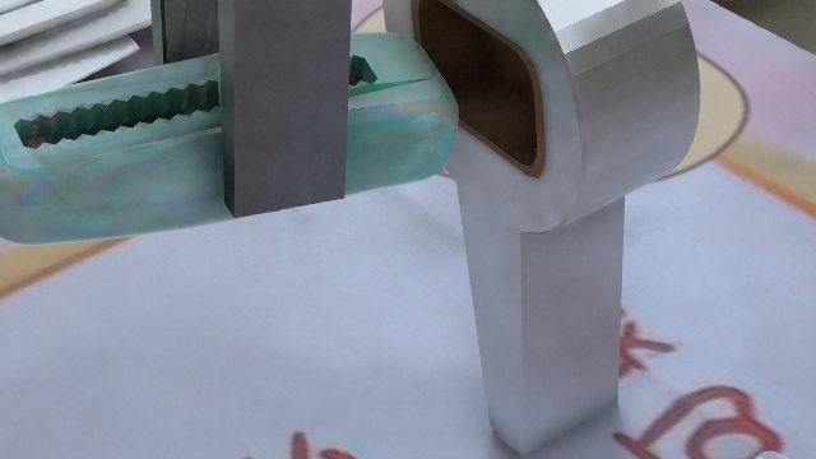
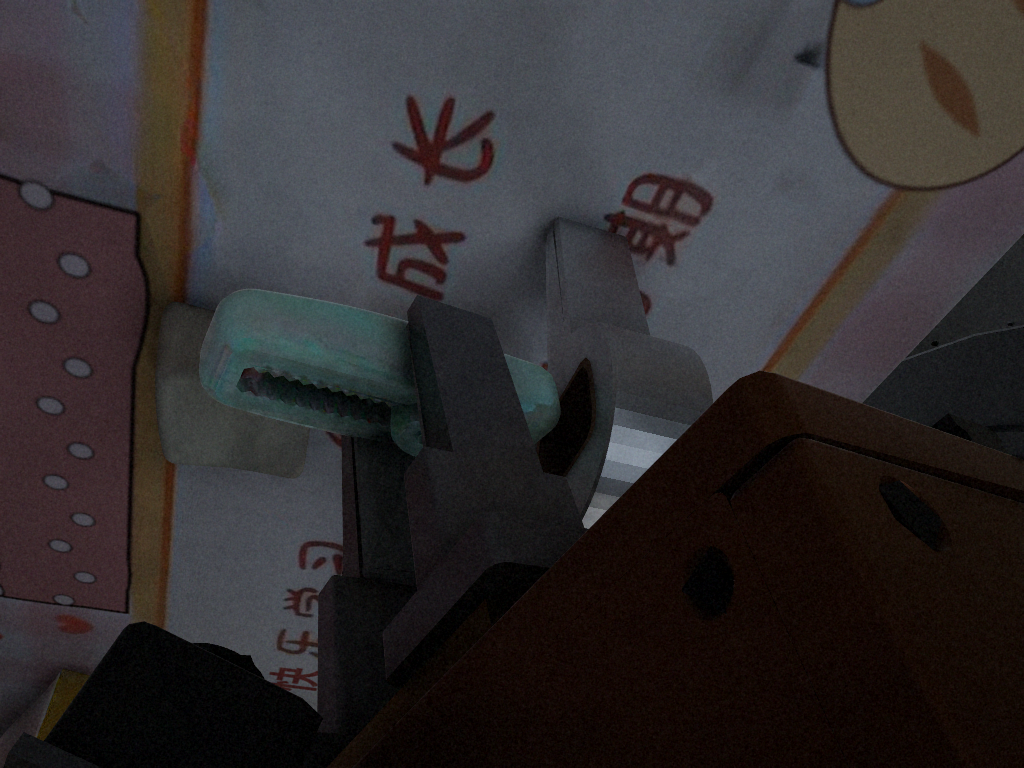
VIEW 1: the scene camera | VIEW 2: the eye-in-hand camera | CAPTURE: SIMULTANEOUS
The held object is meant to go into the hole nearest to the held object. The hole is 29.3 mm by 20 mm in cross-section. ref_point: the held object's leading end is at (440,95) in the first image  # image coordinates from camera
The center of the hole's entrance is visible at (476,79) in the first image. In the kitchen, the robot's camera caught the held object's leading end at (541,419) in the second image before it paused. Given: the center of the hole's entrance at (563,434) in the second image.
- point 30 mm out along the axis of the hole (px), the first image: (306,156)
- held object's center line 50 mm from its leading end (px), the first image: (115,155)
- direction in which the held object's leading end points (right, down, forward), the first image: [0.91, -0.19, 0.37]
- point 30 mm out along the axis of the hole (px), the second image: (429,403)
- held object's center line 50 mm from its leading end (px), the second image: (316,365)
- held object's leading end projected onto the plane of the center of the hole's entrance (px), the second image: (565,425)
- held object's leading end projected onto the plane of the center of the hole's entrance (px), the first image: (470,82)

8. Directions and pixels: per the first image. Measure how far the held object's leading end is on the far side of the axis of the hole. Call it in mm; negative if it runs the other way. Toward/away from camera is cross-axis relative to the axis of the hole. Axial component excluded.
+2

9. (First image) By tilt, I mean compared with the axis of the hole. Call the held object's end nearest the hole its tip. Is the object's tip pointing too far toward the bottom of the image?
Yes

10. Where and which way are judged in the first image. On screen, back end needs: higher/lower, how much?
Lower, 13°

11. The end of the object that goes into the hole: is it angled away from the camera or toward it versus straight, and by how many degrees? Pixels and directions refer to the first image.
Toward the camera, 2°

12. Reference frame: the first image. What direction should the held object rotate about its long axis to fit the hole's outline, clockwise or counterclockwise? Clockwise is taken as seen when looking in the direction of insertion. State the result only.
counterclockwise

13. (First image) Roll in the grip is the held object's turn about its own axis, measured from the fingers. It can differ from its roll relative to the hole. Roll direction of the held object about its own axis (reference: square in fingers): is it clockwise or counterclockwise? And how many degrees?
clockwise, 11 deg

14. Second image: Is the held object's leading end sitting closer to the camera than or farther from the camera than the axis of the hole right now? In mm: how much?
0 mm
